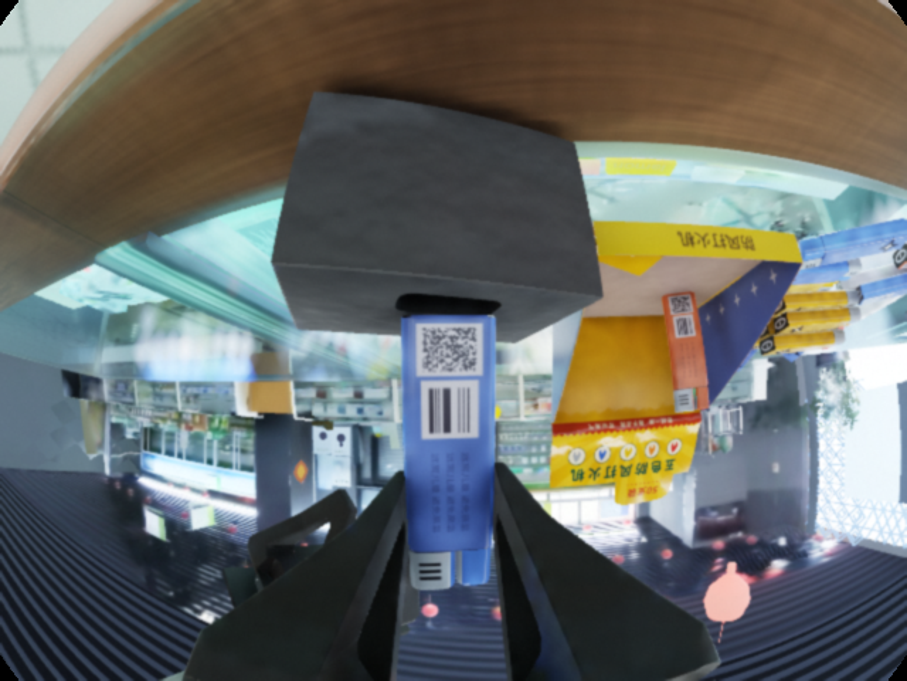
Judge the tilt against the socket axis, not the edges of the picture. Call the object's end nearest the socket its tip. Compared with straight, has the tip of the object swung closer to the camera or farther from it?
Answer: closer
